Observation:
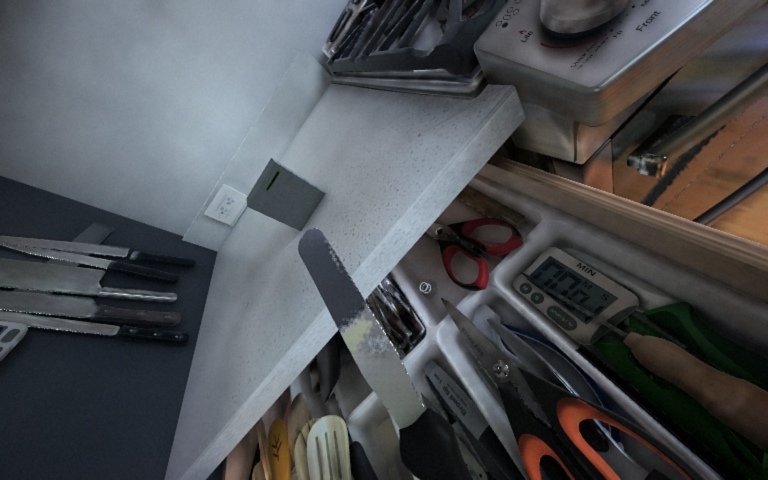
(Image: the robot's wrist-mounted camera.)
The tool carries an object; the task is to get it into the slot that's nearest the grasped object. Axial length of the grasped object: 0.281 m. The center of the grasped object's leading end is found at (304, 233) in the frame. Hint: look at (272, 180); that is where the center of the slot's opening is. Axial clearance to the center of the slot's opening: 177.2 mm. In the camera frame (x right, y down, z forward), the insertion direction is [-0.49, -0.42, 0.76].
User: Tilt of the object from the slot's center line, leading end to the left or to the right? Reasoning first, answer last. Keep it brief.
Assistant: Leading end at (304, 233)
50 mm back along its center line: (333, 282)
If it were straight, that would be at (322, 264)
The difference has a component of 10.5 px to the right
At about 1.47 px/mm, that's 10.5 / 1.47 = 7.1 mm
Its tail end leans asin(7.1 / 50) = 8° that way, so its leading end points to the left
Final answer: Left
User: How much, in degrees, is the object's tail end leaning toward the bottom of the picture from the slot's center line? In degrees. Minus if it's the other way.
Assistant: 26
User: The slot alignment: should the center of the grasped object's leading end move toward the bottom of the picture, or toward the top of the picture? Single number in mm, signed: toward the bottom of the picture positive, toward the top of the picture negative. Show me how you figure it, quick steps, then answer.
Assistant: Leading end at (304, 233), slot at (272, 180)
Gap along the axis ≈ 177.2 mm
Pushed straight in, it lands at (276, 183)
Its miss has a component of 3.0 px toward the bottom of the picture
Scale that way ≈ 0.73 px/mm
Offset = 3.0 / 0.73 = 4.1 mm
Final answer: -4.1
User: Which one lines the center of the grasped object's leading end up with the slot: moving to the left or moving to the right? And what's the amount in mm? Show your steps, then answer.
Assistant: Leading end at (304, 233), slot at (272, 180)
Gap along the axis ≈ 177.2 mm
Pushed straight in, it lands at (276, 183)
Its miss has a component of 2.4 px to the right
Scale that way ≈ 0.77 px/mm
Offset = 2.4 / 0.77 = 3.1 mm
Final answer: Left, 3.1 mm
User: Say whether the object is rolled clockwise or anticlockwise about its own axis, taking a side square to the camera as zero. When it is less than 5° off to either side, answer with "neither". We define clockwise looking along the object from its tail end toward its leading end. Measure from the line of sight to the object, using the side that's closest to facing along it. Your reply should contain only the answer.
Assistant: Anticlockwise
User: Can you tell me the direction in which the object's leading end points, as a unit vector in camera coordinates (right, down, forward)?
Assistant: [-0.56, -0.73, 0.40]
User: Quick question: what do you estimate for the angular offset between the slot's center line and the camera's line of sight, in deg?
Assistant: 14°
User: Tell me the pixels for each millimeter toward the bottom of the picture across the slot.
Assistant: 0.7
